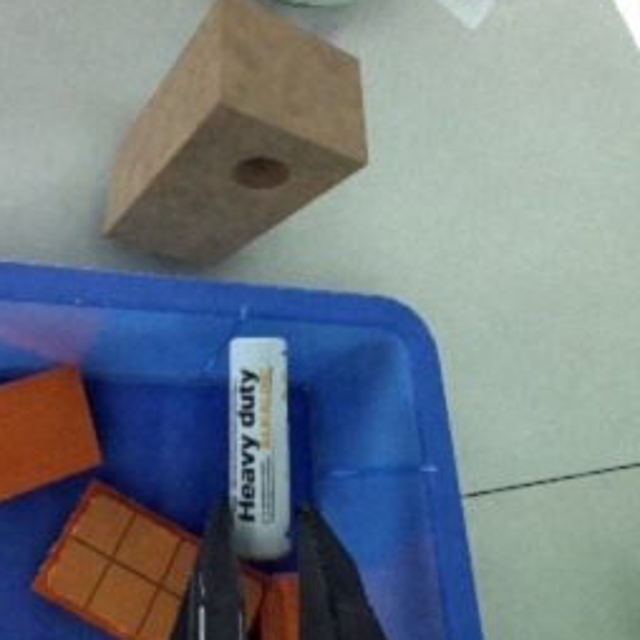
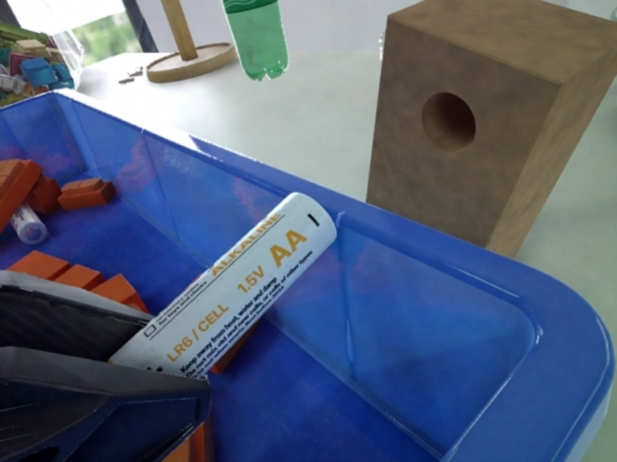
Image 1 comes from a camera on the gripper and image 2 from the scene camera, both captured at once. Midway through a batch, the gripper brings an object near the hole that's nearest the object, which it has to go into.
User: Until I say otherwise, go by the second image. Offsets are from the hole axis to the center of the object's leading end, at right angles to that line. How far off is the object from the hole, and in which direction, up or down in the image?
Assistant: 1.9 mm down
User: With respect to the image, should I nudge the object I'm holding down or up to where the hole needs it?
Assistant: up
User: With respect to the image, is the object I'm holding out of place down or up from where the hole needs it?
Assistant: down
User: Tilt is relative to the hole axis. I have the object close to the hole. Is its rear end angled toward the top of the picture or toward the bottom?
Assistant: Bottom
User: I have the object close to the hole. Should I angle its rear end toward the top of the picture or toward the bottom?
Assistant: Top
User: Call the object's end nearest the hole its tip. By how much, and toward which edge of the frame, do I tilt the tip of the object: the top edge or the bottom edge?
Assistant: 11° toward the bottom edge
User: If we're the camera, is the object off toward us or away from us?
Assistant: away from us
